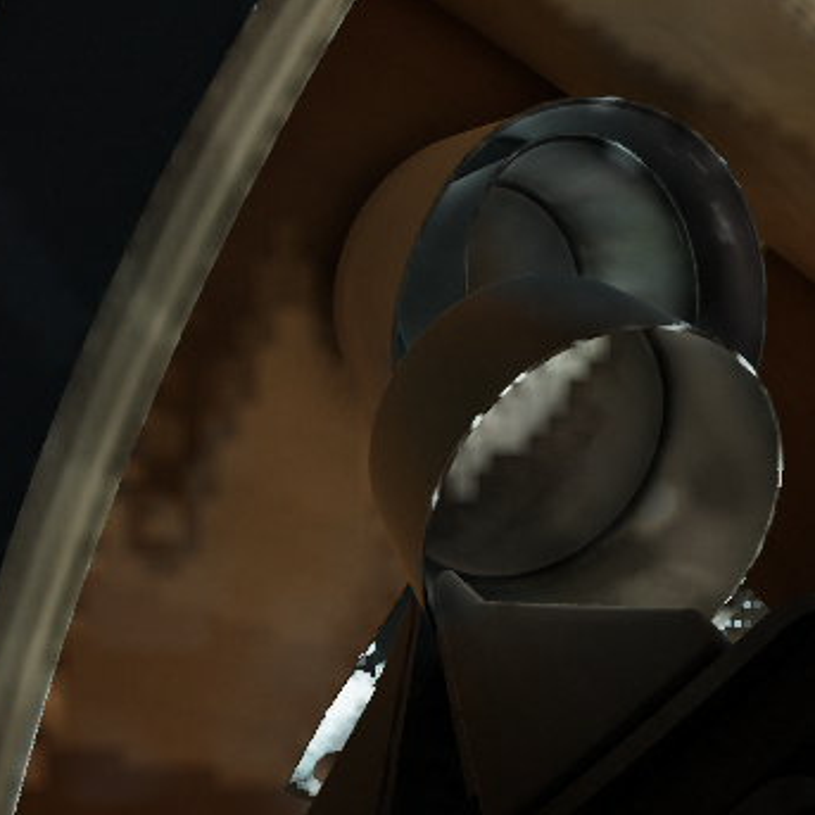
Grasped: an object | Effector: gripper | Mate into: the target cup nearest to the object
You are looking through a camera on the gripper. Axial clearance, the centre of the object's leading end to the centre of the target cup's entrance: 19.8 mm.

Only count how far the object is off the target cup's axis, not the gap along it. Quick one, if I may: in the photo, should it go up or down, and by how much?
Up, 22 mm

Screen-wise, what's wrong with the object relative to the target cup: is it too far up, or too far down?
It's too far down on the screen.

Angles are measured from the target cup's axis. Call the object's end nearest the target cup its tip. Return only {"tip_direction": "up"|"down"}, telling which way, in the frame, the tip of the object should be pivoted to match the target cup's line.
{"tip_direction": "down"}

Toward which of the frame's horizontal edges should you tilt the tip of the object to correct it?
Toward the bottom edge

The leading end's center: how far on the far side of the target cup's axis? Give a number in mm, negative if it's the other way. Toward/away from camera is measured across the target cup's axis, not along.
-21

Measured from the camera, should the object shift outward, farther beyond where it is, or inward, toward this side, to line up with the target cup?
Outward

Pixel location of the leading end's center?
[529, 436]

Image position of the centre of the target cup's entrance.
[598, 323]

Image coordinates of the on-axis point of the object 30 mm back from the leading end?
[623, 525]

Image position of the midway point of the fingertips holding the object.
[457, 614]

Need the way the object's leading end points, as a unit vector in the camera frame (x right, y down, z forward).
[-0.48, -0.37, 0.79]

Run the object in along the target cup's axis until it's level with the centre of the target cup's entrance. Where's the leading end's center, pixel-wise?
[472, 412]
